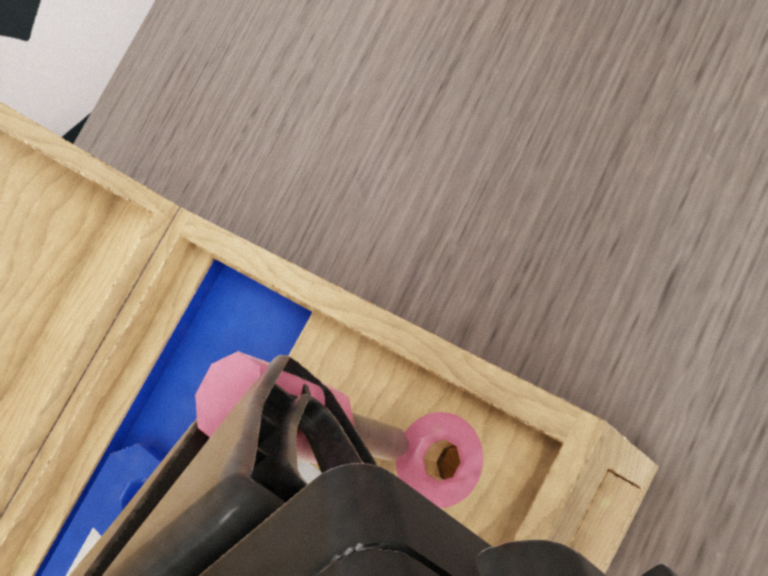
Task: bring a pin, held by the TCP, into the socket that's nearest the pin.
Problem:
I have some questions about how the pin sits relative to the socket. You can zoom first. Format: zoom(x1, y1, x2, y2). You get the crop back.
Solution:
zoom(300, 350, 470, 520)
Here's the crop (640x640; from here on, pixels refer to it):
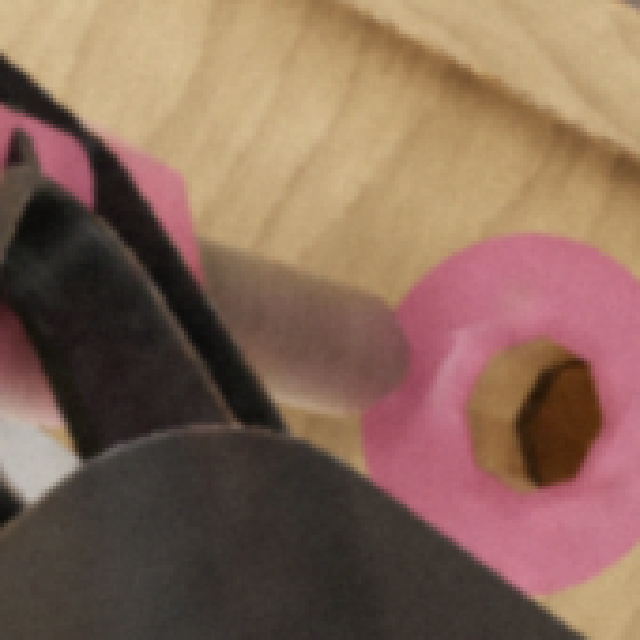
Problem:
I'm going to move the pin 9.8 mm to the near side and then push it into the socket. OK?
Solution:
Not yet. Tilt the pin's back end 4° to the near side, pivoting on its leading end. Then make that move, and slide it straight in.
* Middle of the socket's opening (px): (520, 411)
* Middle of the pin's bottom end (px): (377, 359)
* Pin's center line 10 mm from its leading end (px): (295, 336)
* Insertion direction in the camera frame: [0.45, 0.32, 0.83]
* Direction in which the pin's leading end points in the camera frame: [0.51, 0.31, 0.80]
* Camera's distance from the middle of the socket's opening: 17.4 cm
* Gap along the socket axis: 1.4 mm
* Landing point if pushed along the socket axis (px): (387, 362)
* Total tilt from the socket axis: 4°
